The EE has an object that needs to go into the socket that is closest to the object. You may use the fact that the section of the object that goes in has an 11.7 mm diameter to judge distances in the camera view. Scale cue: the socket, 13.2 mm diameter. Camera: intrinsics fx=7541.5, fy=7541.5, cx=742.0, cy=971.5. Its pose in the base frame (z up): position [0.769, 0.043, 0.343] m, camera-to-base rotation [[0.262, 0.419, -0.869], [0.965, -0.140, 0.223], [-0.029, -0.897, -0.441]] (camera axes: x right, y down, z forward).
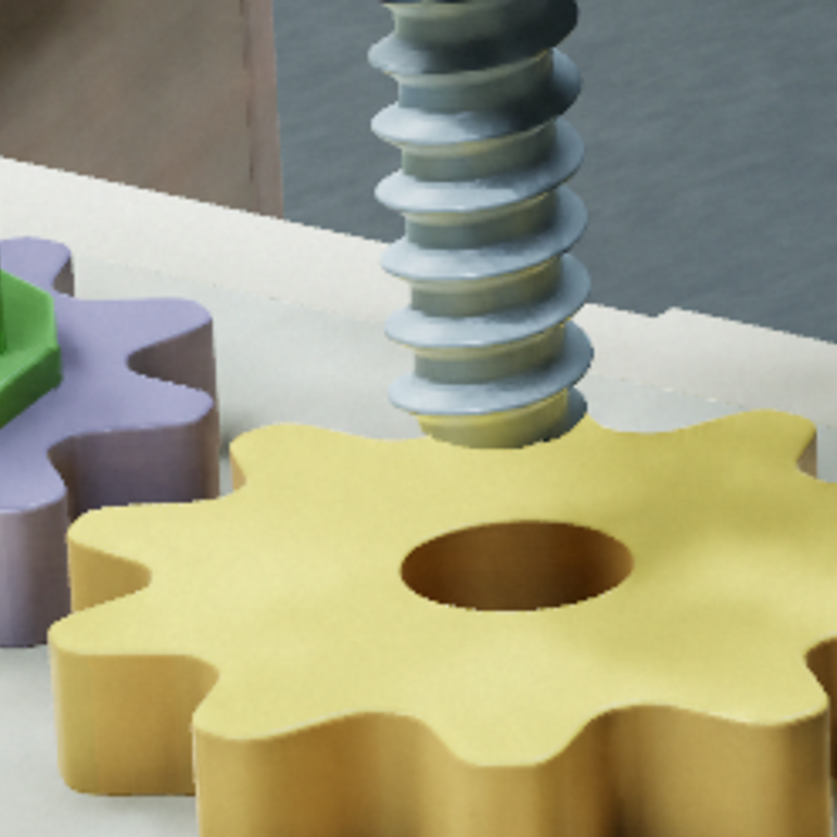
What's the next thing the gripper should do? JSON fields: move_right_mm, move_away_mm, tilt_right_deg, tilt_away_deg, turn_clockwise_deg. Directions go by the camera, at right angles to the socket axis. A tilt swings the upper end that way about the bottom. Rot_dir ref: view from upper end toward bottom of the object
{"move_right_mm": 1.0, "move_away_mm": 1.4, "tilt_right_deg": 0, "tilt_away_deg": 1, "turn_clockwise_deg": 0}
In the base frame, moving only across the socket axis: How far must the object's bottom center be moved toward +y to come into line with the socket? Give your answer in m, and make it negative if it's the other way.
0.0013
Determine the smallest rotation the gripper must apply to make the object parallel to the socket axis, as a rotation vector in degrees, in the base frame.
[0, -1, 0]
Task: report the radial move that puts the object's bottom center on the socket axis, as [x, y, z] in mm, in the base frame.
[-1.2, 1.3, 0.0]
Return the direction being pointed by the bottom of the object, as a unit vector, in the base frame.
[-0.01, 0.01, -1.00]
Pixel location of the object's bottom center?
(491, 418)
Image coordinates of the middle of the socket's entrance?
(516, 563)
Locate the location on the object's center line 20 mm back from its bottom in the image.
(474, 83)
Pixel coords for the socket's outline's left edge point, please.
(399, 569)
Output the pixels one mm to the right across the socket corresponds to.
17.5
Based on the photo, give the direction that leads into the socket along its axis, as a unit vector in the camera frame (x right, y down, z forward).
[0.03, 0.90, 0.44]
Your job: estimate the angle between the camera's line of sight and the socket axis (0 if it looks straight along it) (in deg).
67°
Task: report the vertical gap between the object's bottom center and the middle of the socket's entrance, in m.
0.0096 m
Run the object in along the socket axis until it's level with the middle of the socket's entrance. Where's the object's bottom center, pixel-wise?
(499, 574)
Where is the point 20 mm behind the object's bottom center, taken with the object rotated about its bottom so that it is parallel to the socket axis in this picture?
(476, 81)
